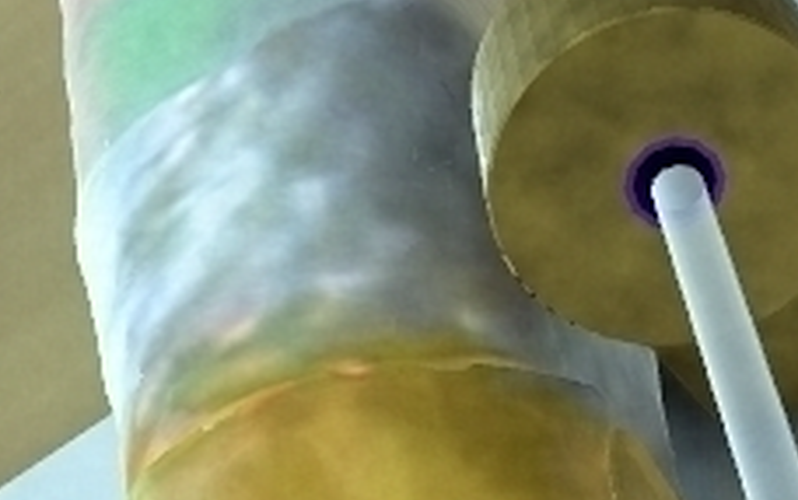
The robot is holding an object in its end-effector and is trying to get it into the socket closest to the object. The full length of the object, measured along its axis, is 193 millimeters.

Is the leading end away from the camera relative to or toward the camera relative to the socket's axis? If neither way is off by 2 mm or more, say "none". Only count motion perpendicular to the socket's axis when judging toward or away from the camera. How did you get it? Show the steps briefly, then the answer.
Leading end at [678, 188], socket at [674, 183]
Gap along the axis ≈ 8.4 mm
Pushed straight in, it lands at [667, 155]
Its miss has a component of 28.4 px toward the camera
Scale that way ≈ 7.88 px/mm
Offset = 28.4 / 7.88 = 3.6 mm
So: Toward
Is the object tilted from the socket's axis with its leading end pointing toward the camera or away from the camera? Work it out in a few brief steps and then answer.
If it were straight, the object would be seen about 27° from end-on
It's seen about 34° from end-on
Its tail end leans 34 - 27 = 7° away from the camera, so its leading end points toward the camera
So: Toward
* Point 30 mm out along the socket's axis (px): [715, 309]
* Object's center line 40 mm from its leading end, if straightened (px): [736, 369]
